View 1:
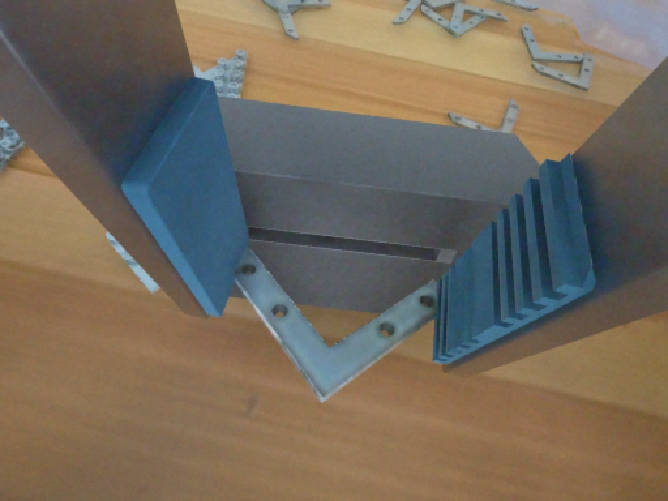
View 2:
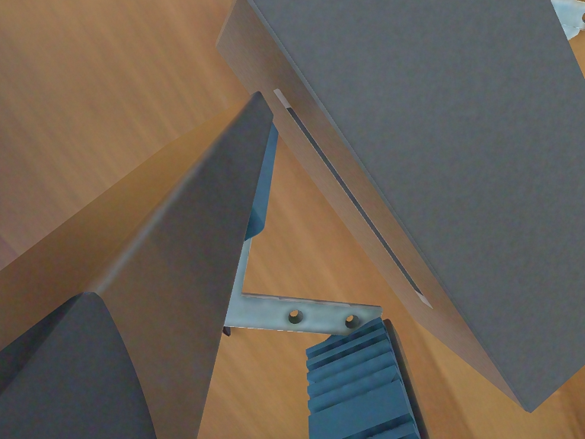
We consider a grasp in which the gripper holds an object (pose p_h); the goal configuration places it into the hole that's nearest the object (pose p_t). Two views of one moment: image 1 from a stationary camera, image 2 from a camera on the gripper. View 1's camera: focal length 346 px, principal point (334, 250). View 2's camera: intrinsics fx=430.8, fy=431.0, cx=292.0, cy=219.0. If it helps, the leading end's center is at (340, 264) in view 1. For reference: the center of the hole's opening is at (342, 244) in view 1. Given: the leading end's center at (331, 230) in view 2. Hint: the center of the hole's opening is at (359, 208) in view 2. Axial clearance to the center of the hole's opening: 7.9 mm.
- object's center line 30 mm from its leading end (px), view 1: (325, 375)
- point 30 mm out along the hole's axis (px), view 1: (337, 337)
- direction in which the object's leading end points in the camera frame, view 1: [0.11, -0.71, 0.70]
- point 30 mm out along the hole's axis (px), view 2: (253, 295)
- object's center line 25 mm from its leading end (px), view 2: (238, 296)
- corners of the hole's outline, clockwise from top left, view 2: (286, 108), (291, 107), (424, 296), (414, 290)
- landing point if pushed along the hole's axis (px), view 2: (358, 207)
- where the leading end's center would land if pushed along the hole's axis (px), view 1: (341, 244)
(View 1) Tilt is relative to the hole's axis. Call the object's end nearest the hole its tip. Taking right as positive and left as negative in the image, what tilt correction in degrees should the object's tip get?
-3°
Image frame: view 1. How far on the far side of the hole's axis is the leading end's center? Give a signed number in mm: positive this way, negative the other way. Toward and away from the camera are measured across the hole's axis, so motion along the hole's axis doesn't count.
0.2
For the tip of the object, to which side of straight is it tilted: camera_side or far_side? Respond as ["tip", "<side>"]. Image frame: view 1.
["tip", "camera_side"]
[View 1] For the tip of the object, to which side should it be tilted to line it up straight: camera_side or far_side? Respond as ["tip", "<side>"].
["tip", "far_side"]
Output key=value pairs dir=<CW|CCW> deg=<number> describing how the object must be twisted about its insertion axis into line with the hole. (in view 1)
dir=CCW deg=2
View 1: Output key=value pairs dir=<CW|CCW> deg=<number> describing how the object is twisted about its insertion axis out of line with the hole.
dir=CW deg=2
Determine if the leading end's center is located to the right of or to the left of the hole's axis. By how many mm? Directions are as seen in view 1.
left, 0.3 mm
